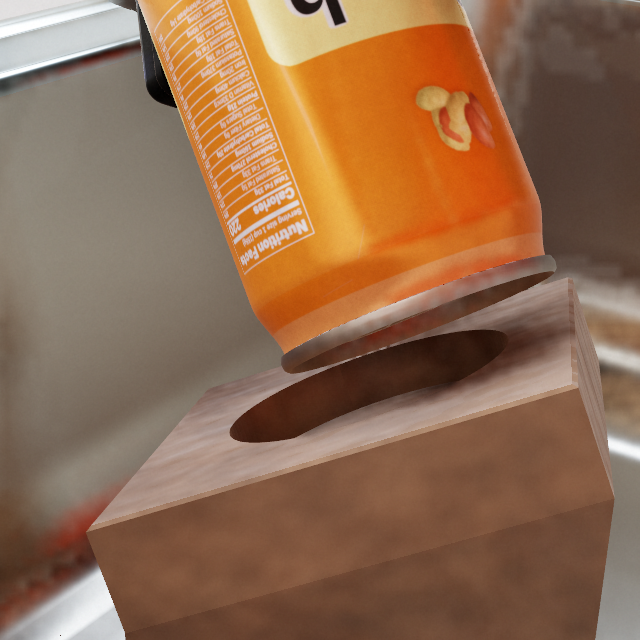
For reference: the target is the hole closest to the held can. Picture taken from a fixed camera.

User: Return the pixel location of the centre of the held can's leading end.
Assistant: [421, 323]
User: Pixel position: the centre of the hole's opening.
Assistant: [367, 383]
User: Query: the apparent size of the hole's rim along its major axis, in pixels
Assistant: 294
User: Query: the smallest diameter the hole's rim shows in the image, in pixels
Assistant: 61
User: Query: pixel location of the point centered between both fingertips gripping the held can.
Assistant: [307, 56]
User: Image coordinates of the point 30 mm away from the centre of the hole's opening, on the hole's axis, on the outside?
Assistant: [315, 235]
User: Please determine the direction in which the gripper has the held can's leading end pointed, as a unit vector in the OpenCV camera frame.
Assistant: [0.35, 0.93, -0.10]
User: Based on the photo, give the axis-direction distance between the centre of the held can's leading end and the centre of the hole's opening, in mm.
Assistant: 9.4
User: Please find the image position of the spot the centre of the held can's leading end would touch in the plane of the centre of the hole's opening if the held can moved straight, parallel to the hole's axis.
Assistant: [437, 371]
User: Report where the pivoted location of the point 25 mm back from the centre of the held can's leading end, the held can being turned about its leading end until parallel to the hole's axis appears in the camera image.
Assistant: [377, 194]
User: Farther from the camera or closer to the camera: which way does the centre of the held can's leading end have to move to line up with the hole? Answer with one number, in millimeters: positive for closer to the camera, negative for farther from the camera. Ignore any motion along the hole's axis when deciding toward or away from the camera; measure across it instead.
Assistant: -9.8
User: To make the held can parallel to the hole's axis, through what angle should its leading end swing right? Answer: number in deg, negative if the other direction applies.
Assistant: -1.7
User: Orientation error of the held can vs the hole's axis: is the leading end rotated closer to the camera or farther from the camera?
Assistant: Closer
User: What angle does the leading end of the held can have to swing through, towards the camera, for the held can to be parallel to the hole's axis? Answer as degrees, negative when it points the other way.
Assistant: -14.5
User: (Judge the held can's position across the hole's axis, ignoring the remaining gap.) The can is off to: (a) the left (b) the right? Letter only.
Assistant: b
